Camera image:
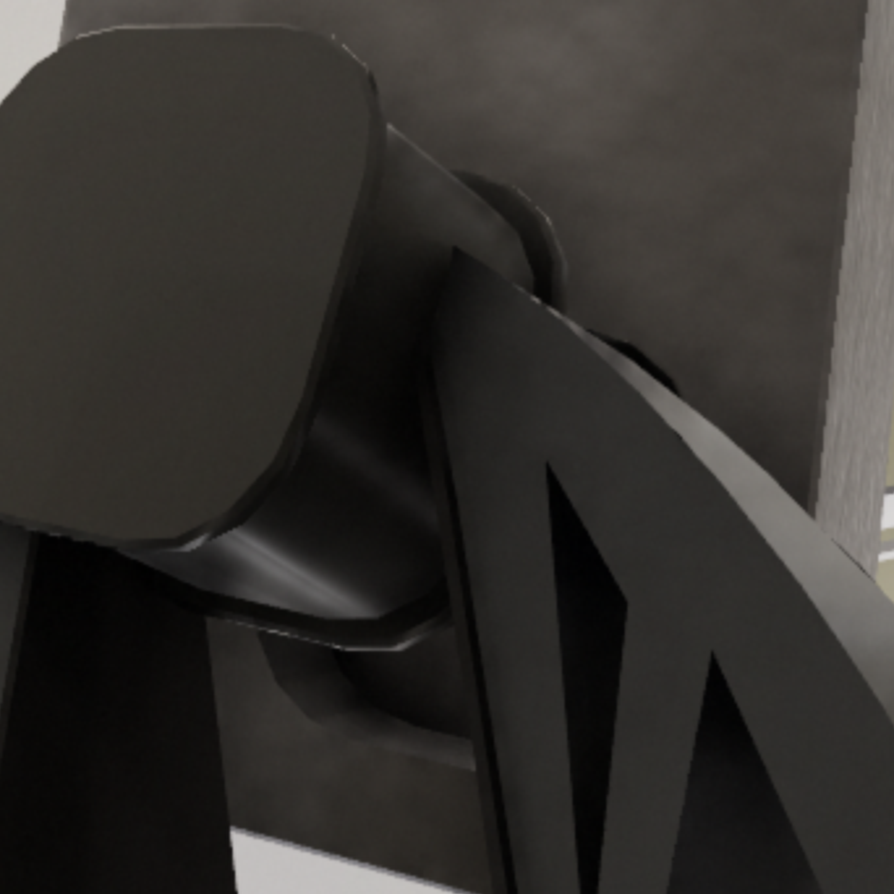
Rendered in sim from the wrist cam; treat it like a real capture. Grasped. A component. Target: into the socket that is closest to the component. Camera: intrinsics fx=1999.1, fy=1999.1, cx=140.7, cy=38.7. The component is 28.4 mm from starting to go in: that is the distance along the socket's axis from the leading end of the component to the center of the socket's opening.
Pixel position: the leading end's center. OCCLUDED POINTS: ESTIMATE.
(344, 399)

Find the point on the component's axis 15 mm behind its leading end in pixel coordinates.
(190, 306)

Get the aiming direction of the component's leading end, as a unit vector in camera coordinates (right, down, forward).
[0.60, 0.44, 0.67]

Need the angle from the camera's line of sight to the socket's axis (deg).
18

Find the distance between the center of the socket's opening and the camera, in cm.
14.3 cm

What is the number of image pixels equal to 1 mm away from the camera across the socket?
14.1

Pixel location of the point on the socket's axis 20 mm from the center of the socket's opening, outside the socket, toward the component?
(365, 534)

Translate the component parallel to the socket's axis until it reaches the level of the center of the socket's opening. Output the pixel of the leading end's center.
(493, 424)

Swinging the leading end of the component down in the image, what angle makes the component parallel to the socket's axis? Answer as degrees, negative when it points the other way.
-14

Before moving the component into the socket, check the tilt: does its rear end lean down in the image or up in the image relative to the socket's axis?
up

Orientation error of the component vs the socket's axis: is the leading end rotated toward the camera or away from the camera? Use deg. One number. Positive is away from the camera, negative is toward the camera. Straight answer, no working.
-13

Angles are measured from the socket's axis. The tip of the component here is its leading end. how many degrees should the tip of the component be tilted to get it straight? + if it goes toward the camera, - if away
-13°

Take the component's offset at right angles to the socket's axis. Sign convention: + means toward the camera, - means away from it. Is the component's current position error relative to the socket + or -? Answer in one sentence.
The error is +.

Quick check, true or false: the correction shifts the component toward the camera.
False
